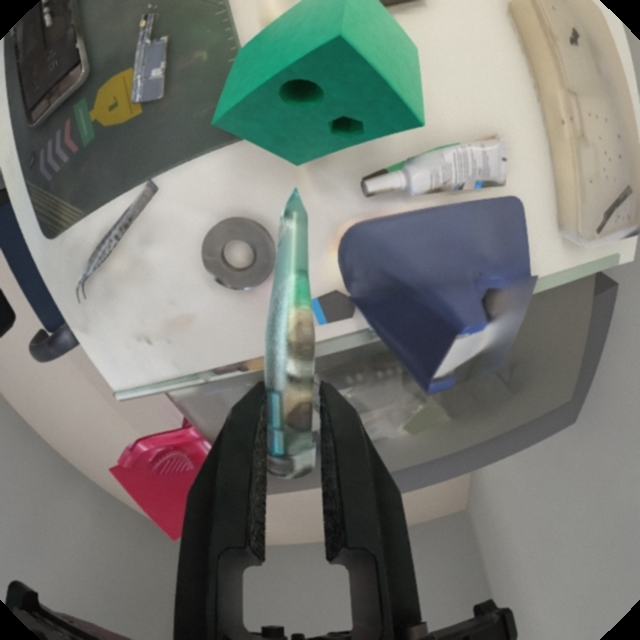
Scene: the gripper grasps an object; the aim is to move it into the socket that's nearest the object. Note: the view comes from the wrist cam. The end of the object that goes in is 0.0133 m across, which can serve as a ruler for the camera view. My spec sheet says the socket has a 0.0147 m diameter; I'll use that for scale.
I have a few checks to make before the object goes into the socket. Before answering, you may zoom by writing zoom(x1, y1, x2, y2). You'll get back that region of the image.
zoom(90, 40, 430, 380)
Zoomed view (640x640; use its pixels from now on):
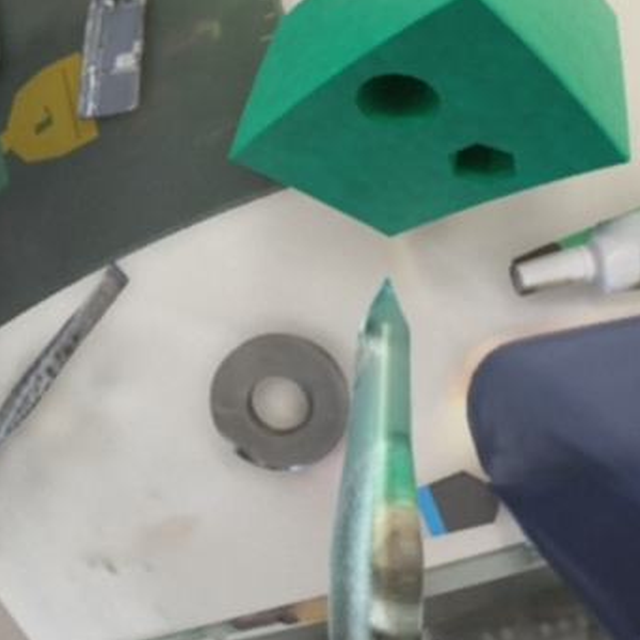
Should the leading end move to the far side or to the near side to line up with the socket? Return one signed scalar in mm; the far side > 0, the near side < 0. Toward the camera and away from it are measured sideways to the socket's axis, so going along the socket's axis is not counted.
-5
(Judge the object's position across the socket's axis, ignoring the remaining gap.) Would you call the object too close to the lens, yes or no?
No
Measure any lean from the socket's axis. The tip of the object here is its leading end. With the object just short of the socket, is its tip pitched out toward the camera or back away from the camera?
Out toward the camera
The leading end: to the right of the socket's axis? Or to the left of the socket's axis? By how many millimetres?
3 mm right
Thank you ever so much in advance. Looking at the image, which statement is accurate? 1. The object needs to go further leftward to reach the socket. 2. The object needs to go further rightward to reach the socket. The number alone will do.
1
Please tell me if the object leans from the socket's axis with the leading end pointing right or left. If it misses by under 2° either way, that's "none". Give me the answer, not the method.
Left
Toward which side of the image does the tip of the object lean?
Left
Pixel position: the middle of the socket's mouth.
(398, 102)
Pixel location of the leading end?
(387, 274)
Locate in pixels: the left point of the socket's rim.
(355, 97)
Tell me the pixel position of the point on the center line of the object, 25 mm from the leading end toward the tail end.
(379, 429)
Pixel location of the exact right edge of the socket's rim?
(440, 109)
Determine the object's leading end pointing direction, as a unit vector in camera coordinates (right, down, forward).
[0.04, -0.99, -0.12]
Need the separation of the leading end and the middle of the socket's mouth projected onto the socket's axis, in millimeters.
33
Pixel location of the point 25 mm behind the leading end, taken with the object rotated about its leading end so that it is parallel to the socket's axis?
(367, 427)
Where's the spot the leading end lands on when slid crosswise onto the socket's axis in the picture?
(369, 258)
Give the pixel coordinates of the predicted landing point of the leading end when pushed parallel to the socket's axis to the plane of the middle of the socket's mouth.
(411, 122)
